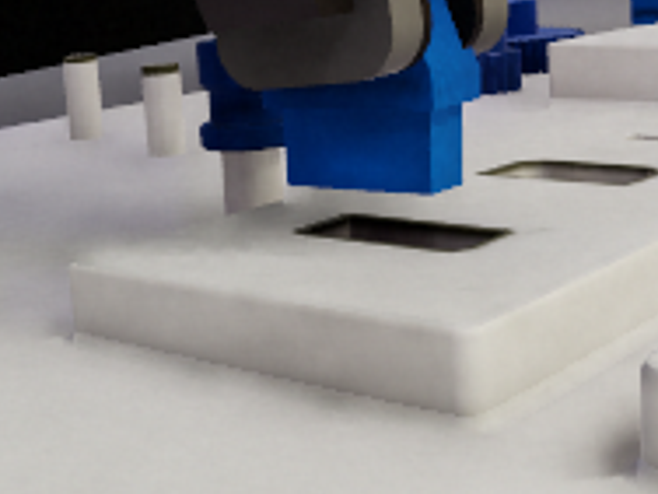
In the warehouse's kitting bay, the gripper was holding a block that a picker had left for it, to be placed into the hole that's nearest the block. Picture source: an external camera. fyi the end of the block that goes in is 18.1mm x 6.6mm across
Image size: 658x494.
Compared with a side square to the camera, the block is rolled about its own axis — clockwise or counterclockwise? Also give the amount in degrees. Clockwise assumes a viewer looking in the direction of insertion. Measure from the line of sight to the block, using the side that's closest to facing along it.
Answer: 32° clockwise
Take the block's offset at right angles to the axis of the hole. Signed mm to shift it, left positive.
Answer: -2.4 mm
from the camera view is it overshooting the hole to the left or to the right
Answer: to the left
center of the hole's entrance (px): (400,231)
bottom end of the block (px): (374,185)
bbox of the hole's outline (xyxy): [299, 215, 504, 250]
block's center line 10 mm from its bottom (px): (369,90)
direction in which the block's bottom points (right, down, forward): [0.06, 0.98, 0.18]
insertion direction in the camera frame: [0.07, 0.98, 0.17]
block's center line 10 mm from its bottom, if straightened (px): (368,90)
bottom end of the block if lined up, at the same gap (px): (397,186)
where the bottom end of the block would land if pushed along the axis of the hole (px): (376,230)
